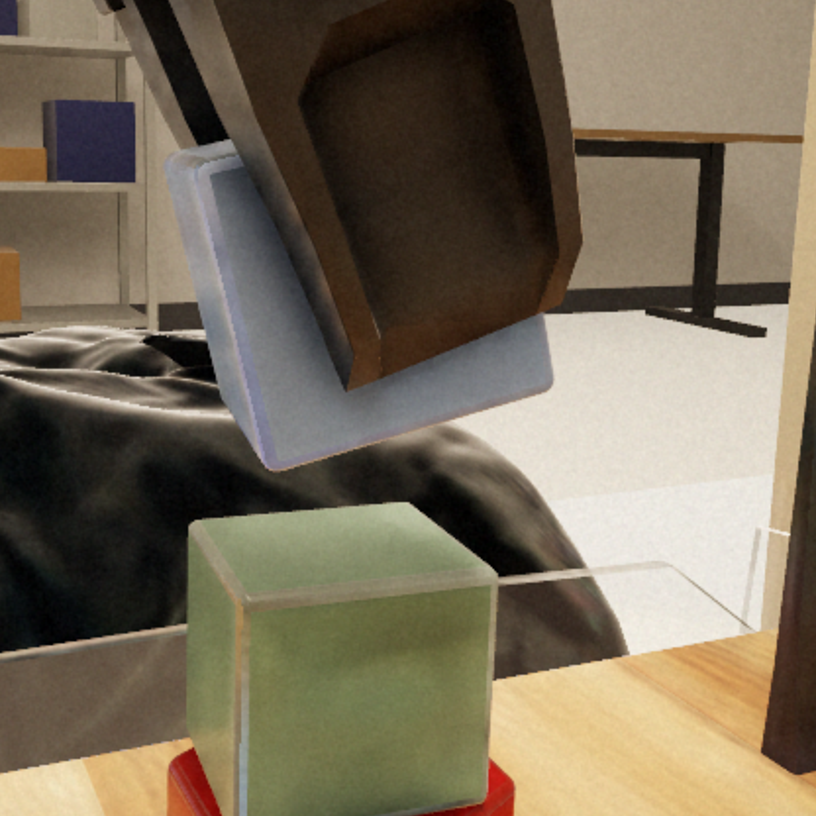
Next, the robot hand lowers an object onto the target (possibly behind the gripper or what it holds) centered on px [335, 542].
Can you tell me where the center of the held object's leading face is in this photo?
(378, 400)
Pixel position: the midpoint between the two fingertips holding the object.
(396, 298)
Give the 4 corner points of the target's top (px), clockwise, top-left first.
(187, 516), (412, 499), (501, 571), (234, 599)
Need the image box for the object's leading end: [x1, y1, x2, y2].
[222, 340, 561, 479]
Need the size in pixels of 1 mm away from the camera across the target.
2.7
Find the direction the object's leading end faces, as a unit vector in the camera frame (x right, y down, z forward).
[0.21, 0.95, 0.23]
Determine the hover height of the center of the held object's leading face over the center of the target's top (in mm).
19.7 mm
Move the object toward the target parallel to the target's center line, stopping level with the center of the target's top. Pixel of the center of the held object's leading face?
(375, 581)
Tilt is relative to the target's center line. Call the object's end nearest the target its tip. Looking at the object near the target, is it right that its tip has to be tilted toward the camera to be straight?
Yes
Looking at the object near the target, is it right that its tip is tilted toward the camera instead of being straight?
No
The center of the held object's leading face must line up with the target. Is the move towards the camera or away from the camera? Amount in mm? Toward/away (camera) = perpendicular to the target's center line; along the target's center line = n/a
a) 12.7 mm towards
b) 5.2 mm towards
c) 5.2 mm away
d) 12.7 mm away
d
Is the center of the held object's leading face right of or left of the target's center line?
right
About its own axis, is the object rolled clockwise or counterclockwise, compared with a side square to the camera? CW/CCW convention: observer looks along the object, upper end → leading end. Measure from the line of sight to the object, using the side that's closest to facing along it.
counterclockwise
